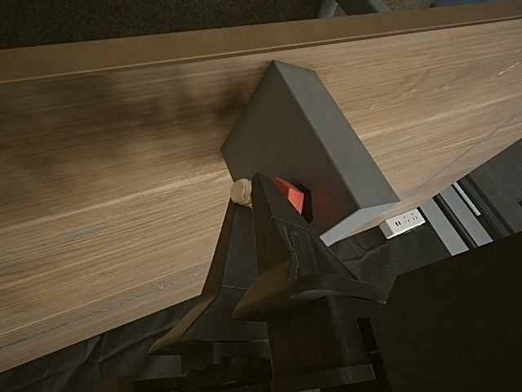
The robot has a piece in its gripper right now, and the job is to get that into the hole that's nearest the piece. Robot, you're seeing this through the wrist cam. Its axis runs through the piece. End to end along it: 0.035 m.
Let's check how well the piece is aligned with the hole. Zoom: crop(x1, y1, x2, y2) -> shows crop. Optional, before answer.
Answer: crop(200, 130, 330, 260)
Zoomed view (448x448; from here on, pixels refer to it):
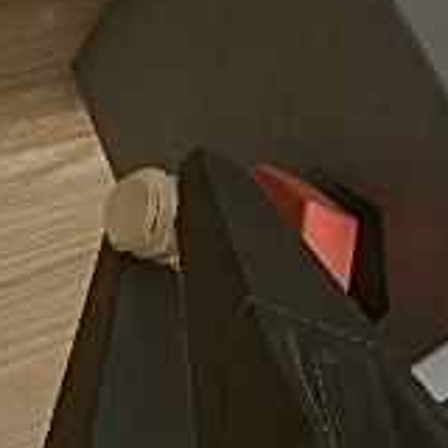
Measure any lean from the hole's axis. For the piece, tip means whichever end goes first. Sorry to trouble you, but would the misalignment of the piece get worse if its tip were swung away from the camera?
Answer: Yes
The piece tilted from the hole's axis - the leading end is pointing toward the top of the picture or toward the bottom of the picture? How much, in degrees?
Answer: down, 19°
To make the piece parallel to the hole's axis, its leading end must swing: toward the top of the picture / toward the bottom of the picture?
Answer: up
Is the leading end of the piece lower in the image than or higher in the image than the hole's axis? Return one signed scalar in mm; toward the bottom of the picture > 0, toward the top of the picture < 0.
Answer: -0.1
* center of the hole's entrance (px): (323, 260)
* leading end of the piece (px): (294, 264)
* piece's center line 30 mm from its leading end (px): (155, 215)
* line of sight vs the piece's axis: 44°
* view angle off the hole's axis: 46°
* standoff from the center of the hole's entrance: 6.4 mm
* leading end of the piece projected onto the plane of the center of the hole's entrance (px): (323, 260)
